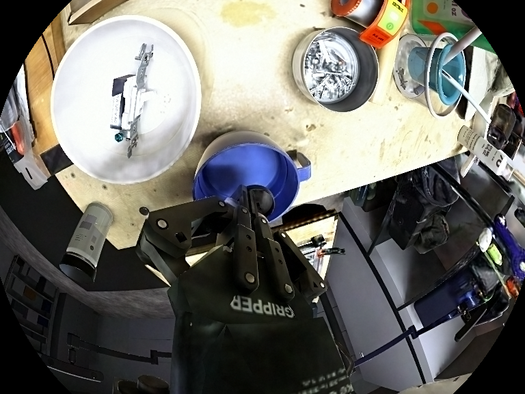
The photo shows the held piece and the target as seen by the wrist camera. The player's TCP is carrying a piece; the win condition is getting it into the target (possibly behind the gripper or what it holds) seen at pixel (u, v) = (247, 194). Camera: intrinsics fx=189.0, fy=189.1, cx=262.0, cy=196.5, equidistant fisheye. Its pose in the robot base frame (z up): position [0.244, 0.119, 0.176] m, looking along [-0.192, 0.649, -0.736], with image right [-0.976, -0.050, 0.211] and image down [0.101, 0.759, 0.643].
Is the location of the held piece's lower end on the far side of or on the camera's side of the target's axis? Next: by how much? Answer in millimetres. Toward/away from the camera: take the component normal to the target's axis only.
Far side, 5.3 mm
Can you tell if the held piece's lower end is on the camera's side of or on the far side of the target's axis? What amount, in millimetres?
Far side, 5.3 mm
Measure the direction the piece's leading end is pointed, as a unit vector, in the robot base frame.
[-0.10, 0.11, -0.99]
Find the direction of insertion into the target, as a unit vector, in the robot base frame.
[0.00, 0.00, -1.00]
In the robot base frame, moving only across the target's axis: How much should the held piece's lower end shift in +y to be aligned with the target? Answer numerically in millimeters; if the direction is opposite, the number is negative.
-4.4
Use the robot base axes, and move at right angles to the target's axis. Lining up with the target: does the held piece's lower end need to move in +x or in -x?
+x
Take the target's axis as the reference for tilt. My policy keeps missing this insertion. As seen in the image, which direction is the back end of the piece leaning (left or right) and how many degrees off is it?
Left, 4 degrees
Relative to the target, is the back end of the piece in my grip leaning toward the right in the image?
No
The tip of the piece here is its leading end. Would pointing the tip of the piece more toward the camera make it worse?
No
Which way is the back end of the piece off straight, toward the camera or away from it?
Toward the camera, by 7°.
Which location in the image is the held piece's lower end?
(254, 201)
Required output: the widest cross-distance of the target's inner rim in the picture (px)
104 px
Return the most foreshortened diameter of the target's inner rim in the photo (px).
81 px
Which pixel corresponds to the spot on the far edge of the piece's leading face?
(257, 216)
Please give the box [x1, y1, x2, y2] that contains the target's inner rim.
[195, 145, 297, 228]
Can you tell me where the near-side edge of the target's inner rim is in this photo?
(235, 147)
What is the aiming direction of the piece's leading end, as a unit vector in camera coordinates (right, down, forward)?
[-0.12, -0.56, 0.82]
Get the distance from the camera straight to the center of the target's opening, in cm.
18.4 cm
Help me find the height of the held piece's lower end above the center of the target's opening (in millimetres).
6.5 mm
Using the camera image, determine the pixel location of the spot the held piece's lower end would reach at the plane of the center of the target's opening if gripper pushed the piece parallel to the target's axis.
(252, 197)
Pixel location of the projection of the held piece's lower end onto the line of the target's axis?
(249, 198)
